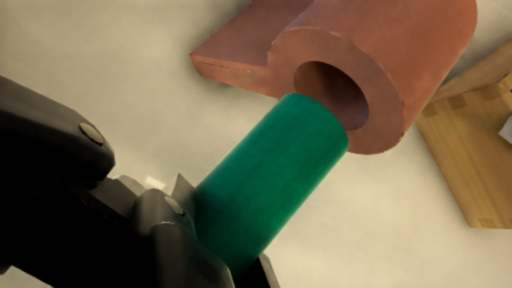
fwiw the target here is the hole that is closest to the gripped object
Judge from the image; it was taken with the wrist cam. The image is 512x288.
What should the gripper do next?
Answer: Tilt the gripped object's tail end 4° toward the viewer, pivoting on its leading end. Shift the gripped object 2.2 mm to the left and 3.8 mm away from the viewer. Then push it straight in.
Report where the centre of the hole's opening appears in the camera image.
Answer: [329, 97]
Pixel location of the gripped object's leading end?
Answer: [314, 124]
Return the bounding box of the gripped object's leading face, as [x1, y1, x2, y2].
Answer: [282, 91, 350, 154]
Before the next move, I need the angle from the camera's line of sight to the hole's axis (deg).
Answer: 54°
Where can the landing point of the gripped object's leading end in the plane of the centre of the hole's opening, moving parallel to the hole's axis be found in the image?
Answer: [338, 96]
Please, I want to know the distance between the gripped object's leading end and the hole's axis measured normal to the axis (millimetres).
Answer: 4.4 mm
